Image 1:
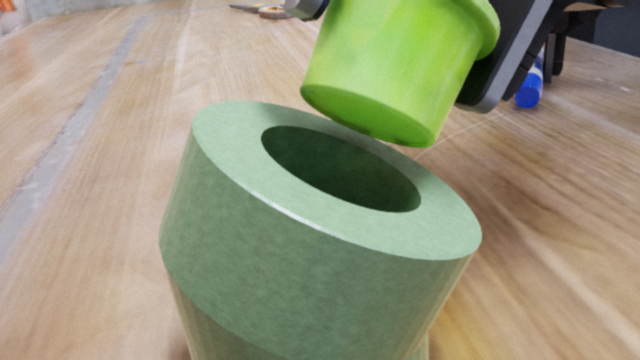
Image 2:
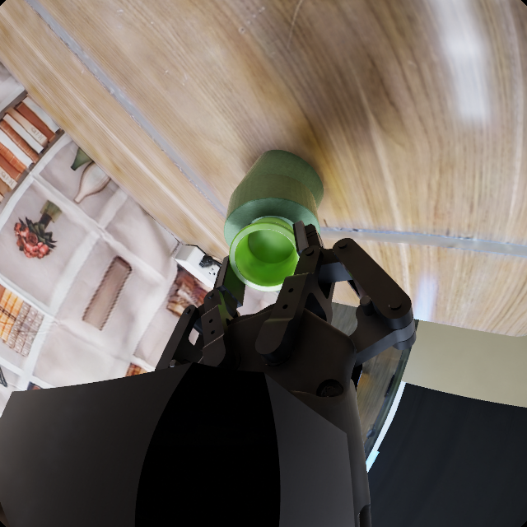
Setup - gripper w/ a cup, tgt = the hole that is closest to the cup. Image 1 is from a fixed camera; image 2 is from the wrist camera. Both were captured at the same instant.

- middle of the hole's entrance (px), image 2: (271, 236)
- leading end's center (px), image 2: (271, 240)
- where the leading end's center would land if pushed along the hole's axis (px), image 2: (271, 229)
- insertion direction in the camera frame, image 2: [0.03, -0.79, 0.61]
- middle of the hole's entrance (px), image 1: (342, 165)

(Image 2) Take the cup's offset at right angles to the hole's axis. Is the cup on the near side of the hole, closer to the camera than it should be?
Yes

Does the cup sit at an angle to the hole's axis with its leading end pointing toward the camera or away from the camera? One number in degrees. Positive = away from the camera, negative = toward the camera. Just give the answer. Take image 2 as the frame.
26

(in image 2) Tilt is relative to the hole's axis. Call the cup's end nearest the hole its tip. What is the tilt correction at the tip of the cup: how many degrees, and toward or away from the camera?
26° toward the camera
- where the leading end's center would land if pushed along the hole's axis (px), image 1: (348, 158)
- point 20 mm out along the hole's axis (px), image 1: (372, 98)
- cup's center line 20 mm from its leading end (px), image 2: (268, 250)
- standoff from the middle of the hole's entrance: 12.4 mm

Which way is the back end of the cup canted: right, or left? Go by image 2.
It's canted left.
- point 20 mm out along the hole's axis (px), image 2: (271, 254)
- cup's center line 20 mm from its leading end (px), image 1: (391, 55)
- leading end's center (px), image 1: (365, 119)
